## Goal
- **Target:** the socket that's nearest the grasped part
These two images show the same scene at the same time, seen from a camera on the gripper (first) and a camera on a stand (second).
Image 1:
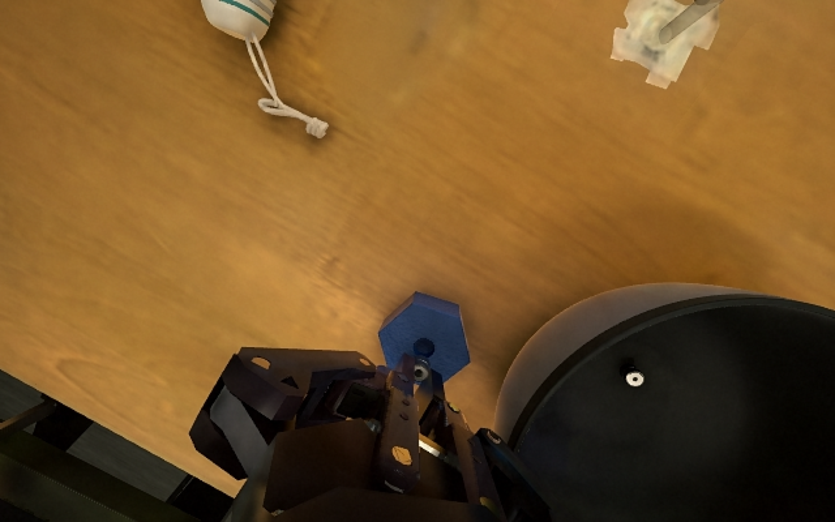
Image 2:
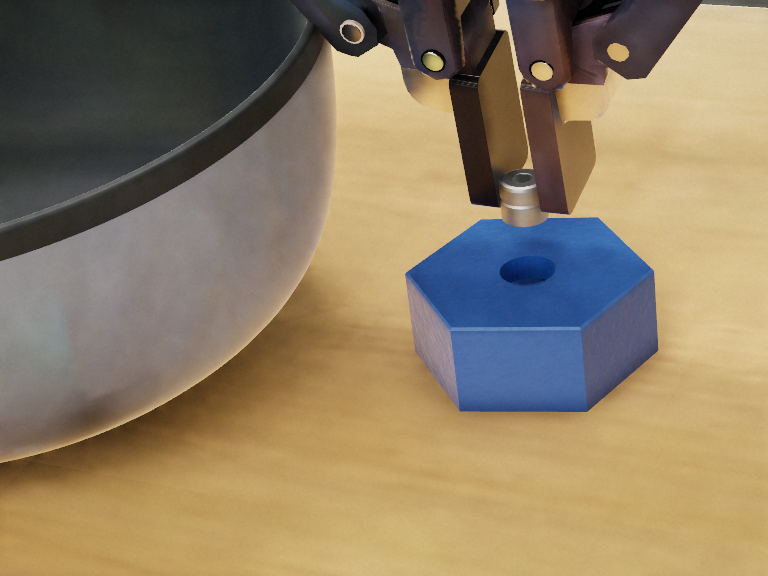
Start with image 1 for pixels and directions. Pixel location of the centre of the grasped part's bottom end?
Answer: (420, 363)
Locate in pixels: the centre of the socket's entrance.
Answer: (423, 348)
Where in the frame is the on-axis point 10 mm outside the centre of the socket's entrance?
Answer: (422, 356)
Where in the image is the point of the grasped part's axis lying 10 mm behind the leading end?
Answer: (418, 373)
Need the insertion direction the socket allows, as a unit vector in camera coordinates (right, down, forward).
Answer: [0.09, -0.22, 0.97]
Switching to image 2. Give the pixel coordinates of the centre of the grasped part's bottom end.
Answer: (525, 216)
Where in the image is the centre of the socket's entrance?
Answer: (527, 270)
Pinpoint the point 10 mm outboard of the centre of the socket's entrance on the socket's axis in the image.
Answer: (524, 233)
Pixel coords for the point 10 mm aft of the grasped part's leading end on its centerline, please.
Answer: (522, 178)
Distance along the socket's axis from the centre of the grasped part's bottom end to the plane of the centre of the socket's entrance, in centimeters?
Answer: 1.25 cm
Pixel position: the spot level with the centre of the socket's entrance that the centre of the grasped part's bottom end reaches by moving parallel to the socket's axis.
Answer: (529, 262)
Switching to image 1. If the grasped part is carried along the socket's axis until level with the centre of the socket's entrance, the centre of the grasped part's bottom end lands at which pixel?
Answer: (422, 352)
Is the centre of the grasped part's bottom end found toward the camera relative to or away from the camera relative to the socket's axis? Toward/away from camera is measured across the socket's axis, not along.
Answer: away
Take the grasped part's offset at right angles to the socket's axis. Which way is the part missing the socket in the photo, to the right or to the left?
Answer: It's missing it to the left.
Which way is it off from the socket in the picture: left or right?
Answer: Left
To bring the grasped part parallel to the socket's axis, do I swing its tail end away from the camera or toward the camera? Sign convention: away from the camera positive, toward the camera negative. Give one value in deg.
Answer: -0.4
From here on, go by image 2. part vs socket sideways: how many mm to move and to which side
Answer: 0.6 mm, left
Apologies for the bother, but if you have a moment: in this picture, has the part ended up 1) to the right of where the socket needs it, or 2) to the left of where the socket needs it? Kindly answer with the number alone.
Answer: 1
